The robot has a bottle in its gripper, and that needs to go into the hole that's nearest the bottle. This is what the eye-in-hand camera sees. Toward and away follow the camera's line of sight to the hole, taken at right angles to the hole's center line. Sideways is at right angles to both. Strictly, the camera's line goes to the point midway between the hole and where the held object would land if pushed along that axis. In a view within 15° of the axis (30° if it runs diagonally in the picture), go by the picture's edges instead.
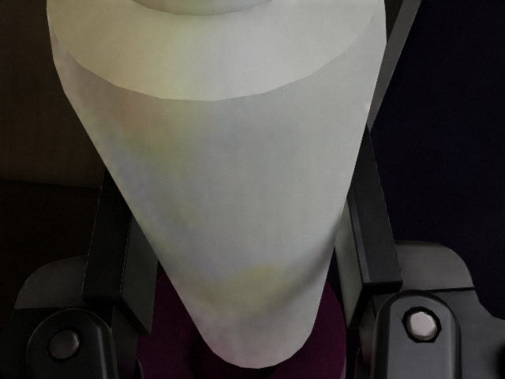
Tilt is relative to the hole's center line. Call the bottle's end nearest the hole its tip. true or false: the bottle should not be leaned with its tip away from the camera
true
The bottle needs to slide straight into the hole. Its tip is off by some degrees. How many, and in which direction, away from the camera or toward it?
10 degrees, away from the camera.
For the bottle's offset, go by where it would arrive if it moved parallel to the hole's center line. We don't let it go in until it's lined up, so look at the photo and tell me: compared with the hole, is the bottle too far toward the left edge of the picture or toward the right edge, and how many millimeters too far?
Toward the right edge, 11.3 mm
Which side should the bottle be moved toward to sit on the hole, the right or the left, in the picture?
left
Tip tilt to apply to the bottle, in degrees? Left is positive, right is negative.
-3°
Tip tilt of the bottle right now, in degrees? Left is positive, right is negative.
+3°
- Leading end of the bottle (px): (256, 306)
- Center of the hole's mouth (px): (233, 334)
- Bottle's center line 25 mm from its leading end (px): (253, 282)
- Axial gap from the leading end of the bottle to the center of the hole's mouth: 21.2 mm
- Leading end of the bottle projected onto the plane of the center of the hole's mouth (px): (264, 330)
